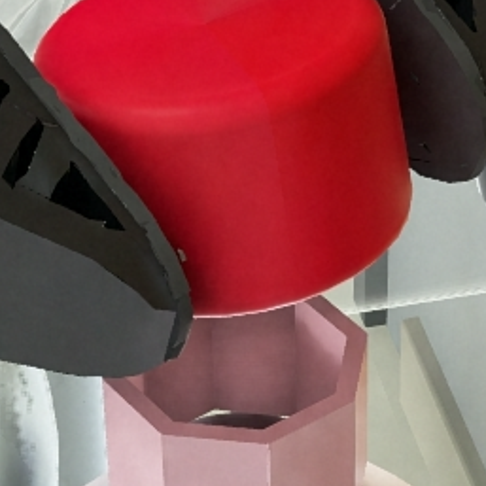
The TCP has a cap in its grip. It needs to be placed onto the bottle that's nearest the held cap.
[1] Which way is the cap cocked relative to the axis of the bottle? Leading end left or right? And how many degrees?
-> right, 6°

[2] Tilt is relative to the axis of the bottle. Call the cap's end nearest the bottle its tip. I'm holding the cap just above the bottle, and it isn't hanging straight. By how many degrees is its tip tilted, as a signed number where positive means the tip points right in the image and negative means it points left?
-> 6°

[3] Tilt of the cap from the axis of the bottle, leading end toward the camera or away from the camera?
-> toward

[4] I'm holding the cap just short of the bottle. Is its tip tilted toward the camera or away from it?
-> Toward the camera.

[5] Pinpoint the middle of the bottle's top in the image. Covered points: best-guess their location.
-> x=237, y=355

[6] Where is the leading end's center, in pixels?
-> x=237, y=230

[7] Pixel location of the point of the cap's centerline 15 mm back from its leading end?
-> x=205, y=32

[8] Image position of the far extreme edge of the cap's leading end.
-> x=236, y=144

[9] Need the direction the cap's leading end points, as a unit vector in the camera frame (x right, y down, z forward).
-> [0.15, 0.85, 0.50]

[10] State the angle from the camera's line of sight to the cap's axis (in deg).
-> 60°

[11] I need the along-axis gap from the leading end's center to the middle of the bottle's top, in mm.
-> 11 mm

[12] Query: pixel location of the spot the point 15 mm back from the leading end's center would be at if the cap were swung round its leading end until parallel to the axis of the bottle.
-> x=230, y=45

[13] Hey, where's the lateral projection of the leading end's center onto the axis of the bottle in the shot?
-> x=233, y=228

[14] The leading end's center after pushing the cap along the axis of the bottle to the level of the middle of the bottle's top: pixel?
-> x=241, y=356
